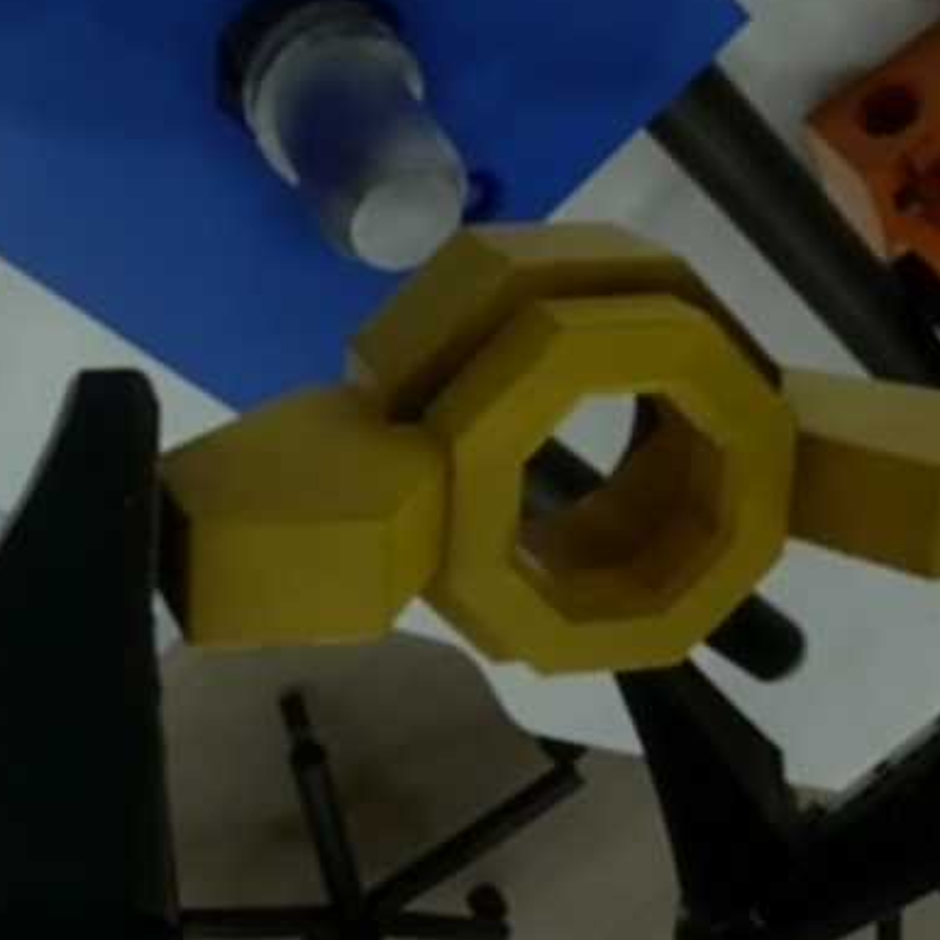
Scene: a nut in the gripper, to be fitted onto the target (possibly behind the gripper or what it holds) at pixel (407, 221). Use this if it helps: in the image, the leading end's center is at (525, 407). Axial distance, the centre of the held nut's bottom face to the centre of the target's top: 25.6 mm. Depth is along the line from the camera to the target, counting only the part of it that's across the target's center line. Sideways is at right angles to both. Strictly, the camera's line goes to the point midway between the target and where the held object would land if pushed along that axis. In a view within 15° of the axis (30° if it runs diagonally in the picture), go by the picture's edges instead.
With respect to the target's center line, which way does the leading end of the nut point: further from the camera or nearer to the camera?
Further
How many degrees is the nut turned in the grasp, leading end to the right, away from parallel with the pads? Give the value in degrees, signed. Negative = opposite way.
-1
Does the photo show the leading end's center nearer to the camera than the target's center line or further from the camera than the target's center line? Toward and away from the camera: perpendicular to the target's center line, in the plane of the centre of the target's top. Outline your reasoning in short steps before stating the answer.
Leading end at (525, 407), target at (407, 221)
Gap along the axis ≈ 25.6 mm
Pushed straight on, it lands at (432, 250)
Its miss has a component of 37.4 px further from the camera
Scale that way ≈ 7.43 px/mm
Offset = 37.4 / 7.43 = 5.0 mm
Answer: Further
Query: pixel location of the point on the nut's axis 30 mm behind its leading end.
(642, 517)
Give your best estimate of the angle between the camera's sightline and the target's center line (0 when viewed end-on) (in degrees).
39 degrees
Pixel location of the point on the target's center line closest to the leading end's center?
(499, 378)
